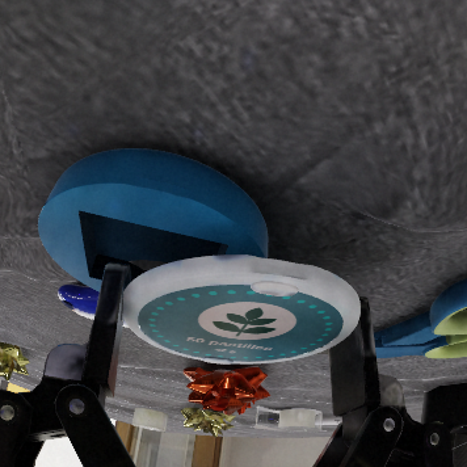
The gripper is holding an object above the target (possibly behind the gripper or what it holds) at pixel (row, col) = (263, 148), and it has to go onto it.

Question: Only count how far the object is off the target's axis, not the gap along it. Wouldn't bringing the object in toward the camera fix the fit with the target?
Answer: Yes
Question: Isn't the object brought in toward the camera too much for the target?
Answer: No
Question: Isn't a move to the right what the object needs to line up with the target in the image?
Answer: No
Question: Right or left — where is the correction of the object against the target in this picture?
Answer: Left
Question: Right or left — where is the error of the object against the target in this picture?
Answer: Right
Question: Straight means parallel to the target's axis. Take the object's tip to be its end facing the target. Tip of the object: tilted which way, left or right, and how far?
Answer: 4° to the left
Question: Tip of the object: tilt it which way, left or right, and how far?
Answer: 4° to the right
